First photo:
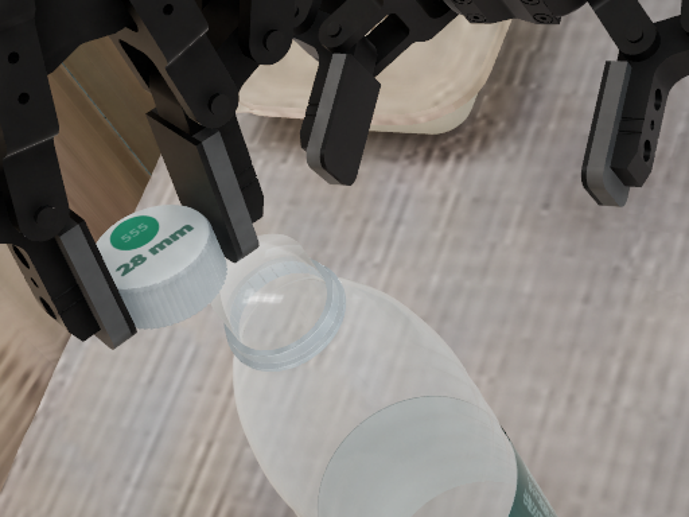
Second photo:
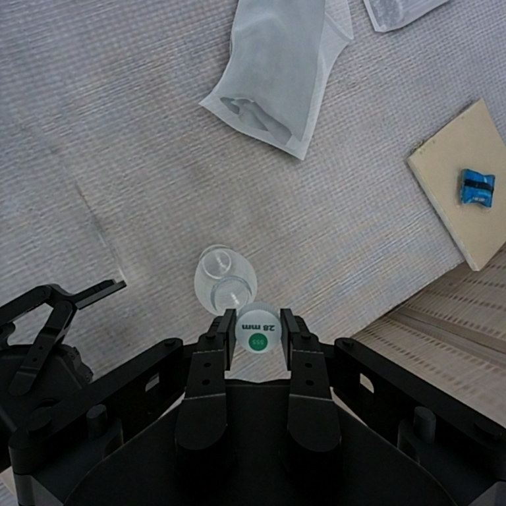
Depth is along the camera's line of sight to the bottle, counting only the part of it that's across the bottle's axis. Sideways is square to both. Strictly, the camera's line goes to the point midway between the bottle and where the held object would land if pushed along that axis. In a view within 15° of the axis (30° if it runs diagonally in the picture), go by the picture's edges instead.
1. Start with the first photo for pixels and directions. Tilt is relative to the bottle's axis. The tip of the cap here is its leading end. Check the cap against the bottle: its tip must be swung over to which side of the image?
Right

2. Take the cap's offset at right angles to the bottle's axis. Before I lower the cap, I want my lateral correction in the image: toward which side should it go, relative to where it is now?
The right.

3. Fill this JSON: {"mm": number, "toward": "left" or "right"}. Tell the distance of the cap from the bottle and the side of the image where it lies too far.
{"mm": 18, "toward": "left"}

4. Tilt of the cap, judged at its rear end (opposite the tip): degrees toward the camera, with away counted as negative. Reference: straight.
-6°

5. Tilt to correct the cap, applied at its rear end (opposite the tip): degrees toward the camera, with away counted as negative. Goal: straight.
6°

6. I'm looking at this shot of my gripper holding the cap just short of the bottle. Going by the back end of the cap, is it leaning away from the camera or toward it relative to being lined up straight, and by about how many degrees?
Away from the camera, 6°
